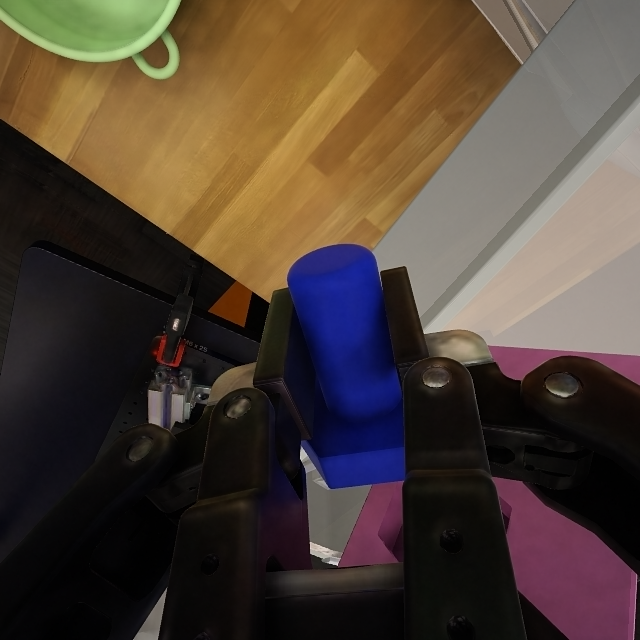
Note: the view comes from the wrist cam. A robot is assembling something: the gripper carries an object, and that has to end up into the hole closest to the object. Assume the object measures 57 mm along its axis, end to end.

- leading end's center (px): (371, 425)
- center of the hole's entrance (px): (441, 521)
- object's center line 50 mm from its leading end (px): (334, 283)
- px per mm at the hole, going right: 2.7
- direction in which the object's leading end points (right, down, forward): [0.25, 0.83, 0.49]
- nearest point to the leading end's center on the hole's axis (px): (391, 435)
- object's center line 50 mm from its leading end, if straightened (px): (299, 308)
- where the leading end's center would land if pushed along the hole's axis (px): (424, 510)
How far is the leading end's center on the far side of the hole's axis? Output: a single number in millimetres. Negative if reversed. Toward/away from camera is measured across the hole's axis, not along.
7
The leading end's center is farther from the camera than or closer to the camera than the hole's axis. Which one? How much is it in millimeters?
farther, 7 mm
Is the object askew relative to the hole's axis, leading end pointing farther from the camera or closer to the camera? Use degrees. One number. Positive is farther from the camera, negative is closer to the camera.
-4
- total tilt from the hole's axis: 13°
